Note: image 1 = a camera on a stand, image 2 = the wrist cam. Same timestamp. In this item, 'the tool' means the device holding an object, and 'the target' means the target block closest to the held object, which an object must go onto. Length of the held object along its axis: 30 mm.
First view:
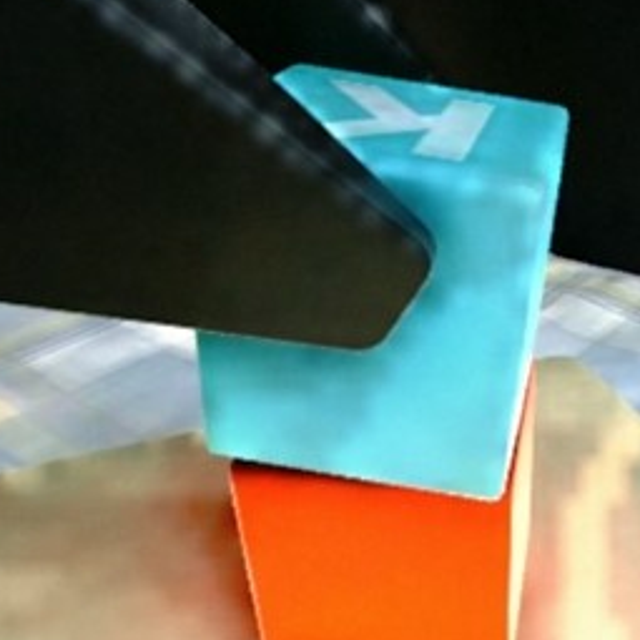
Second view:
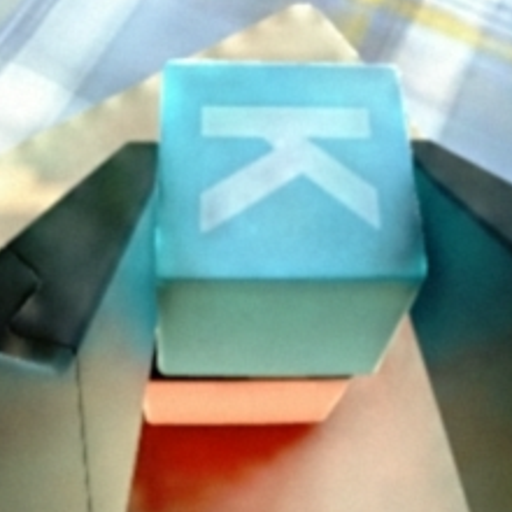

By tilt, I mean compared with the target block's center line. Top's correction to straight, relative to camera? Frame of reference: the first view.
2° away from the camera.
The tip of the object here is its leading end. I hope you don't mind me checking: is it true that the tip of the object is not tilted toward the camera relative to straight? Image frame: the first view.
Yes
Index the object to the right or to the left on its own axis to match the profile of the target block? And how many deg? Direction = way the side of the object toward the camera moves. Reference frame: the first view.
1 degree right
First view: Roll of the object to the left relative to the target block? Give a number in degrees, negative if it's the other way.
1
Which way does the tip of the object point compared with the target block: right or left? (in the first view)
Left
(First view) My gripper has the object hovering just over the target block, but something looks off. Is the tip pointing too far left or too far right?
Too far left.
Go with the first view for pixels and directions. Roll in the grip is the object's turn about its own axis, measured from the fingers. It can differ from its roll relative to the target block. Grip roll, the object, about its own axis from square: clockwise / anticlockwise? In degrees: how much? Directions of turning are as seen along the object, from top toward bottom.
2 degrees clockwise
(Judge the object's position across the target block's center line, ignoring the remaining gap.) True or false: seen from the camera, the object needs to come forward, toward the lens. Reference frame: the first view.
False
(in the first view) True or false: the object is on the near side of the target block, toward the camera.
True
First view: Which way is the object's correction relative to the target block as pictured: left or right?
Right
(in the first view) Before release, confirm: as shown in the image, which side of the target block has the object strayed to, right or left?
Left
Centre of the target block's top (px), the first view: [397, 401]
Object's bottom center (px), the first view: [387, 403]
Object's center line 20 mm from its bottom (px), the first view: [394, 228]
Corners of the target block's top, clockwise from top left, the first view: [307, 334], [536, 349], [514, 489], [221, 468]
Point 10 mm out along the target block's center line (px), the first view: [392, 321]
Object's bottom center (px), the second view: [266, 280]
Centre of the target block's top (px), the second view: [245, 281]
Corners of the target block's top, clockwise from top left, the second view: [141, 187], [341, 185], [357, 379], [137, 382]
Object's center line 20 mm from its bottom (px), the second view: [279, 208]
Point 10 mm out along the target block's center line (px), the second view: [250, 255]
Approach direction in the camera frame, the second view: [0.02, 0.56, 0.83]
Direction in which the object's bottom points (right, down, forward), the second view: [0.02, 0.65, 0.76]
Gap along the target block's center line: 1 mm
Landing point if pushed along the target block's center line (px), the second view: [265, 283]
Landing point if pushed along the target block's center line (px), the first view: [387, 414]
